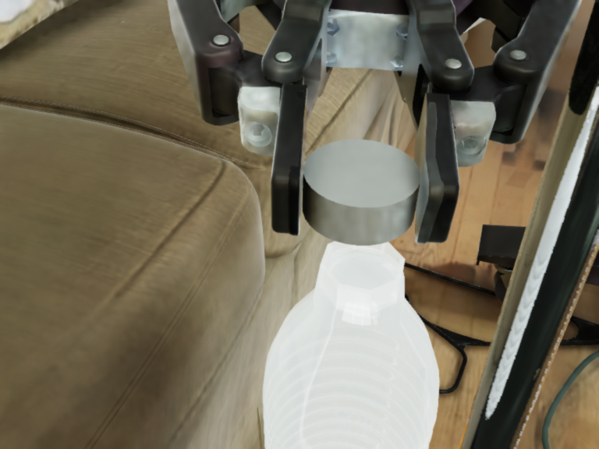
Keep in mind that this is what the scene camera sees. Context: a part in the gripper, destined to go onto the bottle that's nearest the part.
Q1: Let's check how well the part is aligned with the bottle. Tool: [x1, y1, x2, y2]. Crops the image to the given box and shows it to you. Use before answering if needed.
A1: [260, 140, 450, 330]
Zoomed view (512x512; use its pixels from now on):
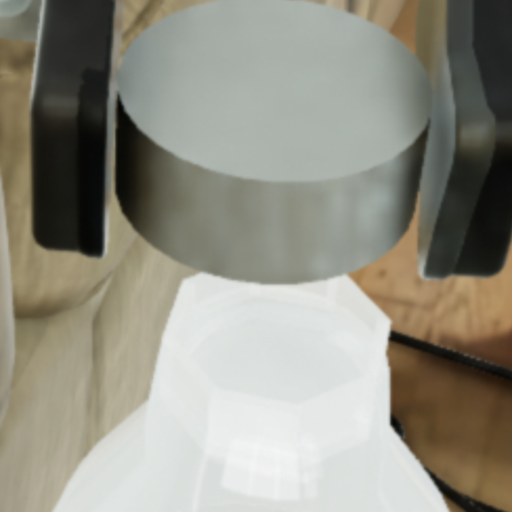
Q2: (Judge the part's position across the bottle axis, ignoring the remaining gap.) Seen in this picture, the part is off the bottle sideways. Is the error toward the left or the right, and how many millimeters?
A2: Toward the left, 2.6 mm
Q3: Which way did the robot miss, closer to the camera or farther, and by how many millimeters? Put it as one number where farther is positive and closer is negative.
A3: -1.5 mm
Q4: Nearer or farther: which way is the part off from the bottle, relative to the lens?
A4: Nearer
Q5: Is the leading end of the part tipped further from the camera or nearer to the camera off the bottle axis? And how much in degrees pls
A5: Nearer, 1.0°
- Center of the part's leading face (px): (264, 183)
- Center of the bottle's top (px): (277, 329)
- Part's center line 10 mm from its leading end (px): (272, 100)
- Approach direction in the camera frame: [-0.01, 0.75, 0.66]
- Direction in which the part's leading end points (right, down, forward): [-0.02, 0.76, 0.64]
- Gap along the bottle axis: 21.0 mm
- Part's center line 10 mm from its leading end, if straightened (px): (271, 101)
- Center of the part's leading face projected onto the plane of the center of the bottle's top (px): (251, 337)
